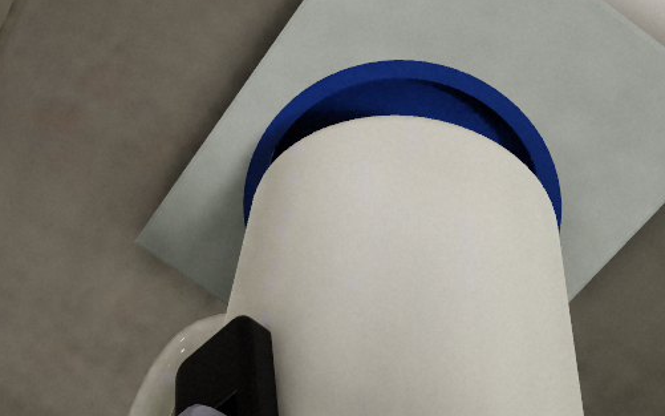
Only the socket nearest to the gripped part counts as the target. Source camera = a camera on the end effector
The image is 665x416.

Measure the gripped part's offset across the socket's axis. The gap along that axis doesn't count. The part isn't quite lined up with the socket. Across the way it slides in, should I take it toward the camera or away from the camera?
away
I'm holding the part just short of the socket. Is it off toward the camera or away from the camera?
It's off toward the camera.
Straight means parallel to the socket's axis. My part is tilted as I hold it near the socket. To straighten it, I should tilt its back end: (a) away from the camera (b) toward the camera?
b
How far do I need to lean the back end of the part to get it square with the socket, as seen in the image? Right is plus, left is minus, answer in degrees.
3°
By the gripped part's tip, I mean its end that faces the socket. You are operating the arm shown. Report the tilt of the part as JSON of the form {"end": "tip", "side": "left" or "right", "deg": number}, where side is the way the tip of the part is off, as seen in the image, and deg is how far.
{"end": "tip", "side": "right", "deg": 3}
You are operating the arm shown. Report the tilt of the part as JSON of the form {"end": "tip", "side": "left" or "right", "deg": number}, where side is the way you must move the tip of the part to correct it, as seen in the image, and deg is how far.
{"end": "tip", "side": "left", "deg": 3}
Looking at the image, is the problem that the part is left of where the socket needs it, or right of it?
It's right of it.
